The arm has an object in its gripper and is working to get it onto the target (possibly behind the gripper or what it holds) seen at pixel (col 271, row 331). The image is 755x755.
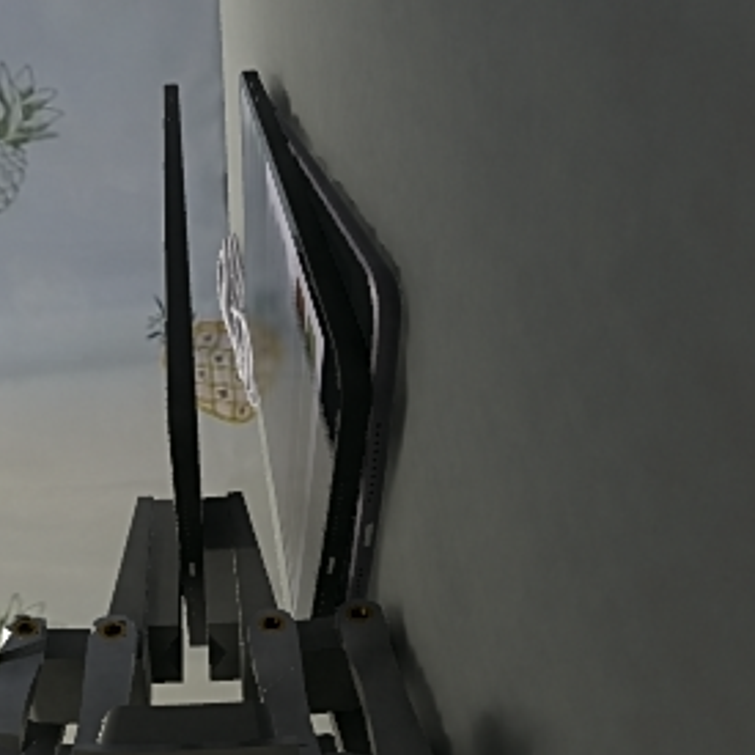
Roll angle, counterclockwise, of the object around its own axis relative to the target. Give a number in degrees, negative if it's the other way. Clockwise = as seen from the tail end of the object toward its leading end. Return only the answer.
-3
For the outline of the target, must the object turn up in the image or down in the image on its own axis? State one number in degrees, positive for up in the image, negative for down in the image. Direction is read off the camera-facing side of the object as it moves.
3
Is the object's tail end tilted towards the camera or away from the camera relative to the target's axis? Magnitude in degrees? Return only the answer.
0 degrees
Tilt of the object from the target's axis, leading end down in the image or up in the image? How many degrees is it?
1 degree down
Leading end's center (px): (193, 339)
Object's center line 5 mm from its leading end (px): (179, 340)
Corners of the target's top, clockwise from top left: (238, 62), (344, 376), (301, 672), (245, 315)
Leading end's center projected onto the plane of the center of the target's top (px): (267, 333)
